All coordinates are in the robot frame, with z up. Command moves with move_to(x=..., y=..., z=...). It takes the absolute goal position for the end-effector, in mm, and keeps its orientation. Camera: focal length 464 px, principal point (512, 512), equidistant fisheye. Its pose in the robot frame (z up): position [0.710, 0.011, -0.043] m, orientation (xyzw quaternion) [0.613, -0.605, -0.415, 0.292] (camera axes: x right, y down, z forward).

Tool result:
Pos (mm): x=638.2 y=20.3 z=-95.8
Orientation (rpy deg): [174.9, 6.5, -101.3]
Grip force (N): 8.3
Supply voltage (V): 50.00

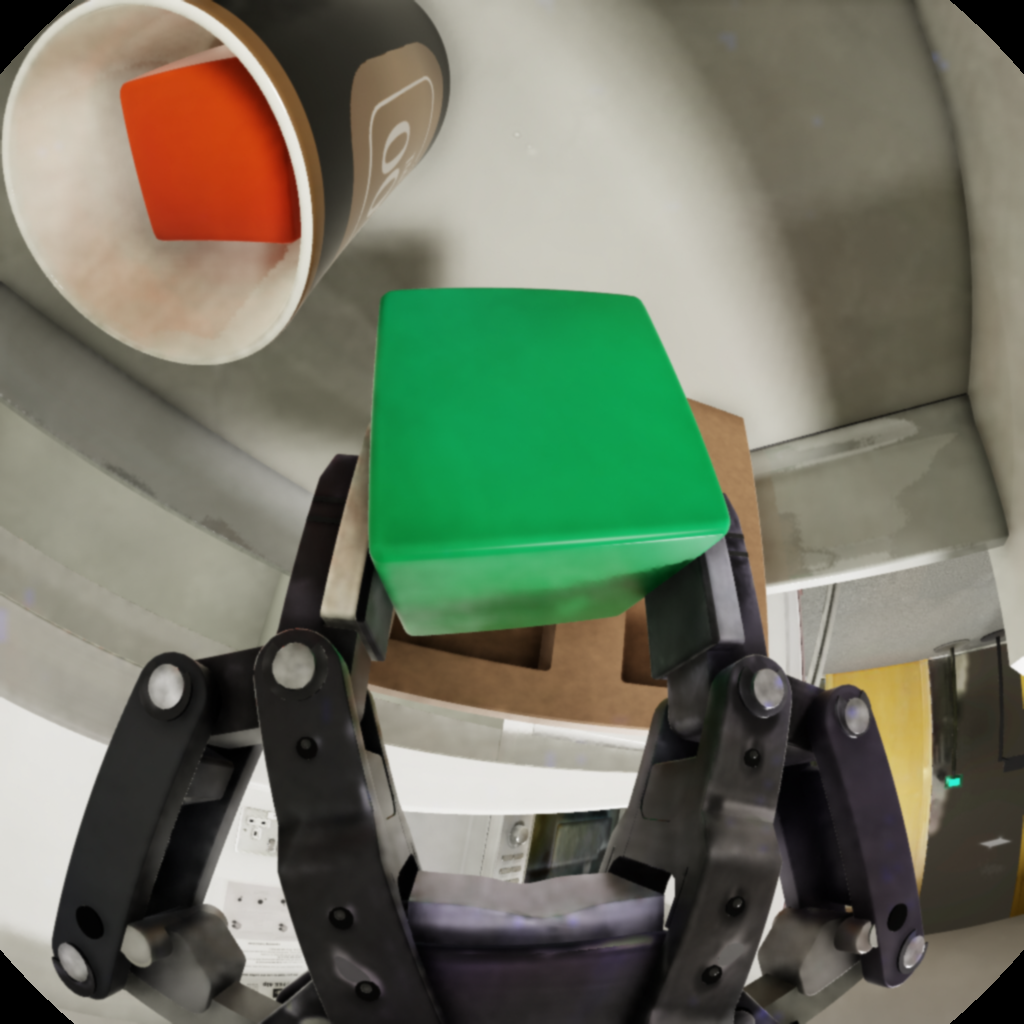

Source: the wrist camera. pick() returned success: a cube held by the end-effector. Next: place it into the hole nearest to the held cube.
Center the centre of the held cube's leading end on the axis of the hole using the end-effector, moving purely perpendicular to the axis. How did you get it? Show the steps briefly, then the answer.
Now at x=638.2 y=20.3 z=-95.8
Move by x=0.2 y=0.6 z=-0.2
x: 638.2 + 0.2 = 638.4
y: 20.3 + 0.6 = 20.9
z: -95.8 - 0.2 = -96.0
Final answer: move_to(x=638.4, y=20.9, z=-96.0)

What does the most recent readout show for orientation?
[174.9, 6.5, -101.3]
